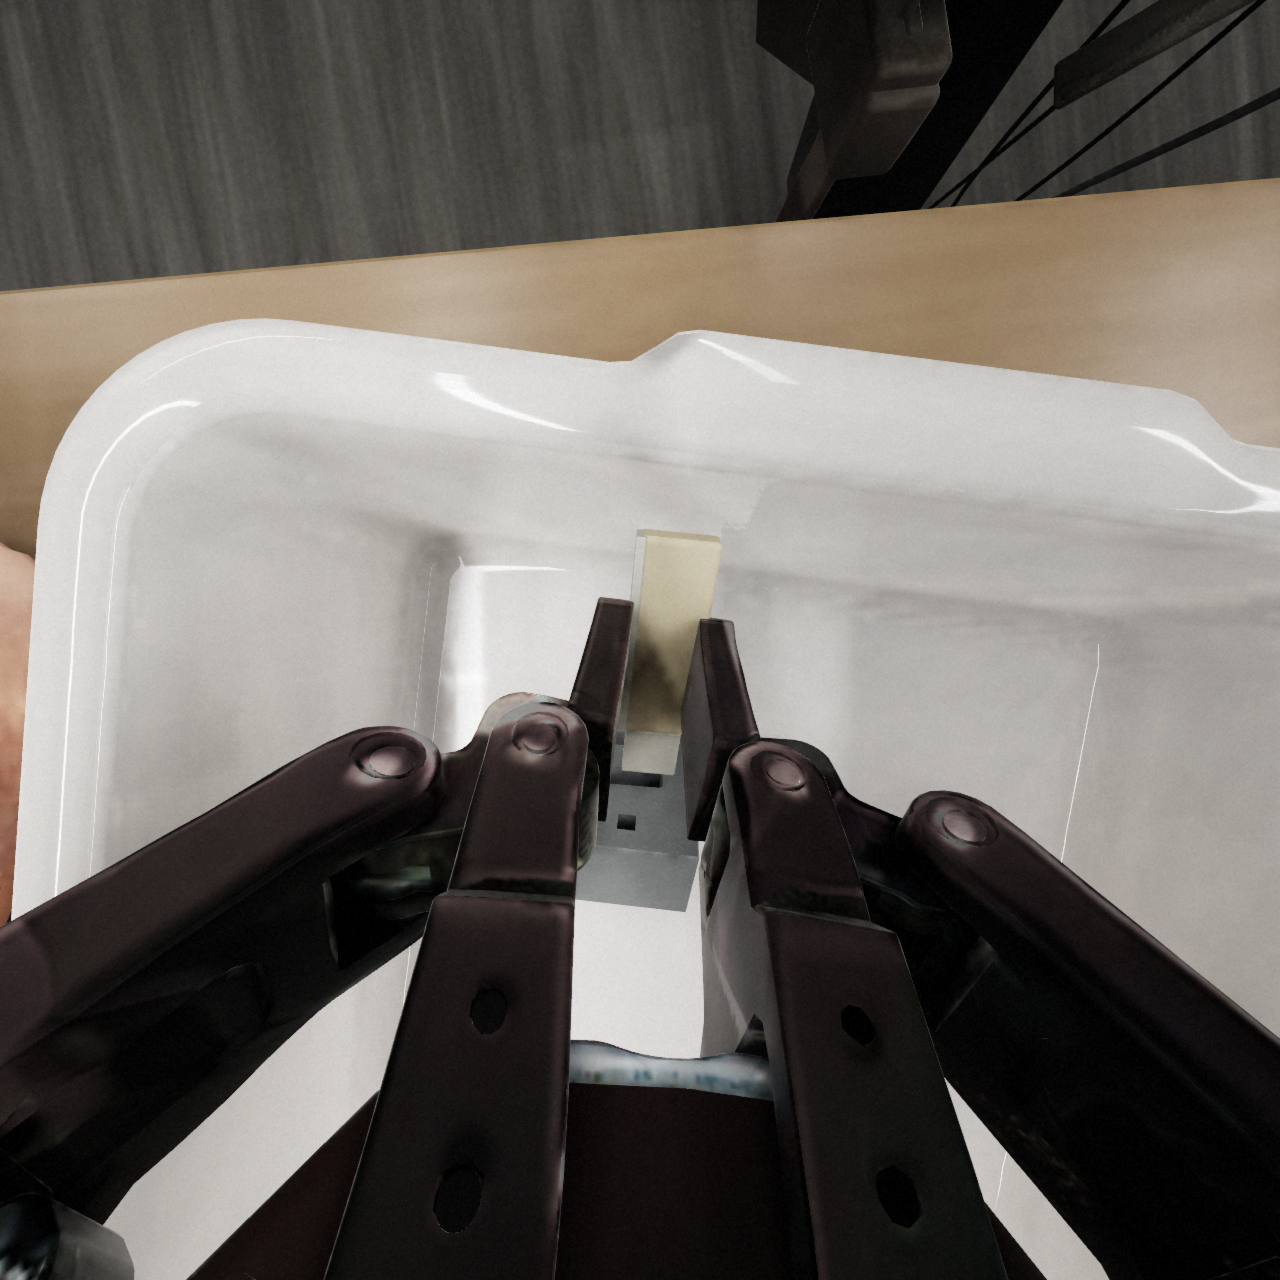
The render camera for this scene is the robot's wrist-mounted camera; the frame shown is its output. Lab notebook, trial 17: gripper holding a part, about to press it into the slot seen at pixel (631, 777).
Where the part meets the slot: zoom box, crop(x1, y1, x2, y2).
crop(380, 400, 820, 840)
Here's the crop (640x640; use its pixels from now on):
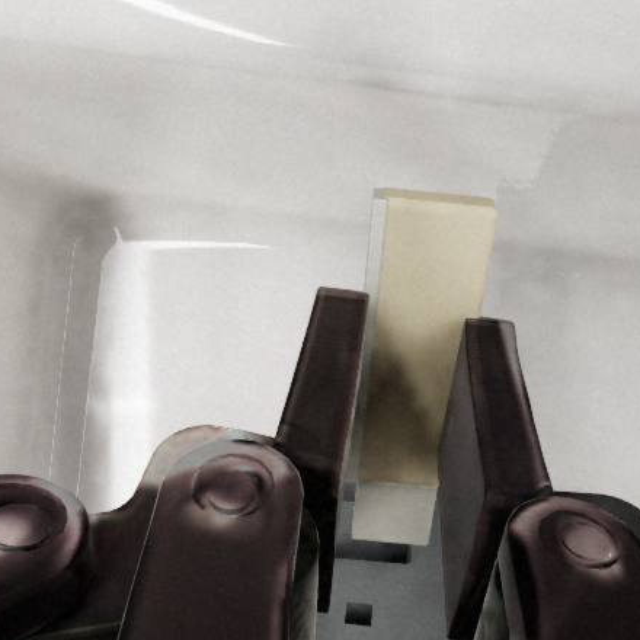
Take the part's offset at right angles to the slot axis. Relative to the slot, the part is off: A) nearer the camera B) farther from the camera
A
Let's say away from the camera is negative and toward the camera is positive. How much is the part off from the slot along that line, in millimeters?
+10.1 mm
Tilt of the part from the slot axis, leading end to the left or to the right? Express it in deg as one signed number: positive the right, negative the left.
+1
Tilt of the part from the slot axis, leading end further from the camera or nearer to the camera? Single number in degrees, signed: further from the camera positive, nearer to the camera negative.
-3
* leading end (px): (389, 536)
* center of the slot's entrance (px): (365, 548)
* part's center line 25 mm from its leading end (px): (407, 404)
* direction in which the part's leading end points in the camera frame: [-0.09, 0.86, 0.50]
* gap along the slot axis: 14.4 mm
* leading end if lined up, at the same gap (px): (373, 488)
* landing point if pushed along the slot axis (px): (380, 597)
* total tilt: 3°
